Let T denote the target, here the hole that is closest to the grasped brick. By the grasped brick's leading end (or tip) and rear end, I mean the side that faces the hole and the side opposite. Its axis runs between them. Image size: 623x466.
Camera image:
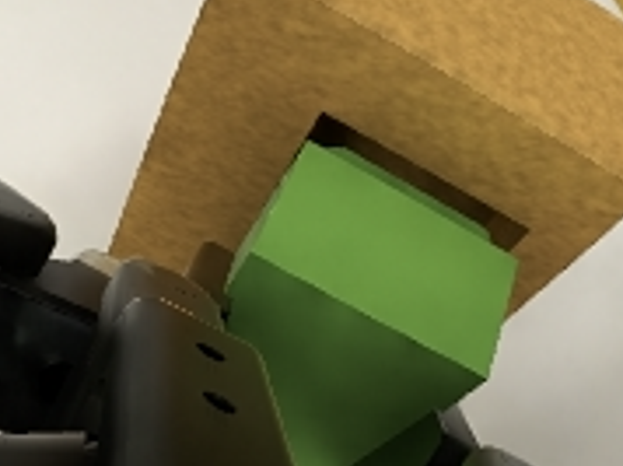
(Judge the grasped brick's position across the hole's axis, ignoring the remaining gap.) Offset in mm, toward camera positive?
1.8 mm
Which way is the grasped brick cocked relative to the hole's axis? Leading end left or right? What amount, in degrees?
0°
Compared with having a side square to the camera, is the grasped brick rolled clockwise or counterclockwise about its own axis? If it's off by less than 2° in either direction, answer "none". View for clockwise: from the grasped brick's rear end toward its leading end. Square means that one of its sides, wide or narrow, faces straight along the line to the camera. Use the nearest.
Clockwise
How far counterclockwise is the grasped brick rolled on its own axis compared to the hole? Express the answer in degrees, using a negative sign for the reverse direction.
0
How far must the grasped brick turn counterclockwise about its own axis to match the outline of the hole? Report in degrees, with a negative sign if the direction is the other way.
0
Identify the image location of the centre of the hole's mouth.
[336, 285]
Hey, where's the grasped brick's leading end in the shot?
[332, 286]
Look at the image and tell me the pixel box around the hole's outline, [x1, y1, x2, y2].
[194, 111, 531, 404]
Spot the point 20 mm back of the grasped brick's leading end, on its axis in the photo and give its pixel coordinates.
[289, 390]
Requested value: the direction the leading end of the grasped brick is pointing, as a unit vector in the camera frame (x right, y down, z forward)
[0.29, -0.72, 0.63]
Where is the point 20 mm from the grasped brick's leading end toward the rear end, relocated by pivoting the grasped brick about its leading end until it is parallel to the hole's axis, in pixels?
[289, 390]
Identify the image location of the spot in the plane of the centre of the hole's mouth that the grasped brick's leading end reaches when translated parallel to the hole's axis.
[336, 277]
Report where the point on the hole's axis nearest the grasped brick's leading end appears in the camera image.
[333, 294]
